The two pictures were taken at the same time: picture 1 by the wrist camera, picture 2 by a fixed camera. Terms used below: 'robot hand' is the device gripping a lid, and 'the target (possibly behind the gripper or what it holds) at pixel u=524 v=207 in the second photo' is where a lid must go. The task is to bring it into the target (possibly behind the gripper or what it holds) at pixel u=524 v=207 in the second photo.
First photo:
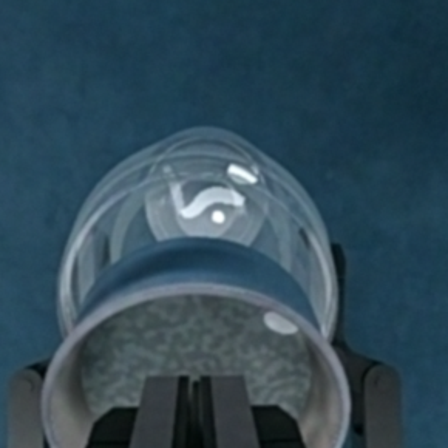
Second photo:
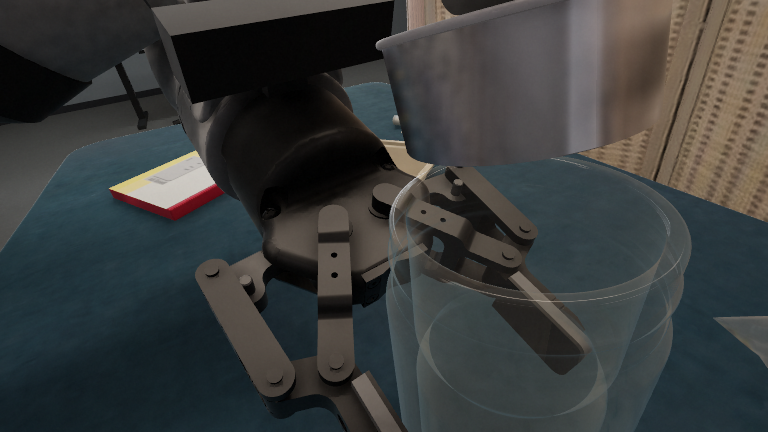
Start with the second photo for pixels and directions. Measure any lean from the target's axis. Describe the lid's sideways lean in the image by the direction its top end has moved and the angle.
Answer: Left, 9°
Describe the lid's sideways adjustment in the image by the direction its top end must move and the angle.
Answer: Right, 9°
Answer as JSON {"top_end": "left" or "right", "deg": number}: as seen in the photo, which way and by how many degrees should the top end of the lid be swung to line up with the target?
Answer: {"top_end": "right", "deg": 9}
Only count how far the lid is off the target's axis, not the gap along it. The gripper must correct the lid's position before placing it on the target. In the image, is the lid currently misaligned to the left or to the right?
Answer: To the left
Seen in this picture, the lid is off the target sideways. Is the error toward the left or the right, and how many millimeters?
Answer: Toward the left, 2 mm
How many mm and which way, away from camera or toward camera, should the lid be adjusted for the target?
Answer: 1 mm toward the camera.
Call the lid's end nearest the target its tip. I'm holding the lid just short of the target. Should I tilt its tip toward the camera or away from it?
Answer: Away from the camera.
